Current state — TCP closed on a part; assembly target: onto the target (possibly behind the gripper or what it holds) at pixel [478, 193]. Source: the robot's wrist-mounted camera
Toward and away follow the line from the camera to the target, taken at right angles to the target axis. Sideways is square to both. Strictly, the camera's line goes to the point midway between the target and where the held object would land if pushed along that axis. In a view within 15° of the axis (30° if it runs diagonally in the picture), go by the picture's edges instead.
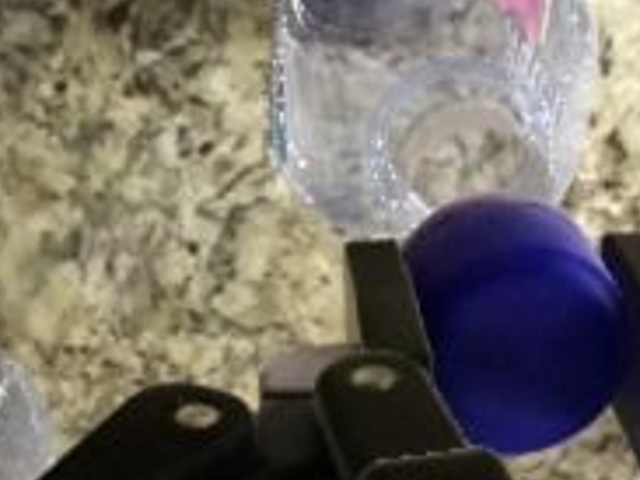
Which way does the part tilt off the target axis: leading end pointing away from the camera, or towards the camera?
away
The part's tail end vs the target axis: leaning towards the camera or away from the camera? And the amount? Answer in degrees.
towards, 4°
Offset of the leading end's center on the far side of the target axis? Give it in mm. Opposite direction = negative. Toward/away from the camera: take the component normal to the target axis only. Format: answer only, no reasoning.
4.3
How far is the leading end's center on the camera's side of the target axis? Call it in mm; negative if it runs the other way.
-4.3
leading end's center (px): (493, 294)
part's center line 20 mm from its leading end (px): (520, 357)
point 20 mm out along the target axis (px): (501, 249)
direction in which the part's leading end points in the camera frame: [0.00, -0.35, 0.94]
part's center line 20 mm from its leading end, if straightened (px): (520, 368)
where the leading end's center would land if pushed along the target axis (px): (467, 224)
